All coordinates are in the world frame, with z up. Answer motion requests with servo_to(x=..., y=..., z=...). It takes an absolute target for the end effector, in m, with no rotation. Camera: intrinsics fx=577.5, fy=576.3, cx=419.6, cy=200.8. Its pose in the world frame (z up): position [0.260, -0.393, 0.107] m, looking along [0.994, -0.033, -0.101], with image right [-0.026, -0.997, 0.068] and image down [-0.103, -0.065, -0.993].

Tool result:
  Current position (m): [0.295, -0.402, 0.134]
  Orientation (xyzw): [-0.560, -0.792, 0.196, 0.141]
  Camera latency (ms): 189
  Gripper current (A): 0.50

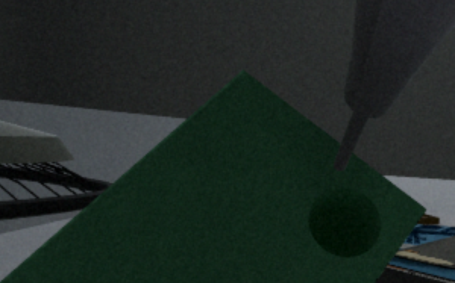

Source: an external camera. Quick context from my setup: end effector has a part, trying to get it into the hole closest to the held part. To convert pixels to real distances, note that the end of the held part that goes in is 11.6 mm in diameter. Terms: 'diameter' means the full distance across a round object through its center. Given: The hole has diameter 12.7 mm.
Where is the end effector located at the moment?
[0.295, -0.402, 0.134]
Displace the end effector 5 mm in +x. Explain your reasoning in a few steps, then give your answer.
Now at [0.295, -0.402, 0.134]
Move by [0.005, 0.000, 0.000]
x: 0.295 + 0.005 = 0.300
y: -0.402 + 0.000 = -0.402
z: 0.134 + 0.000 = 0.134
Answer: servo_to(x=0.300, y=-0.402, z=0.134)
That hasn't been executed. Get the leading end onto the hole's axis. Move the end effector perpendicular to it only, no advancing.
servo_to(x=0.294, y=-0.406, z=0.130)
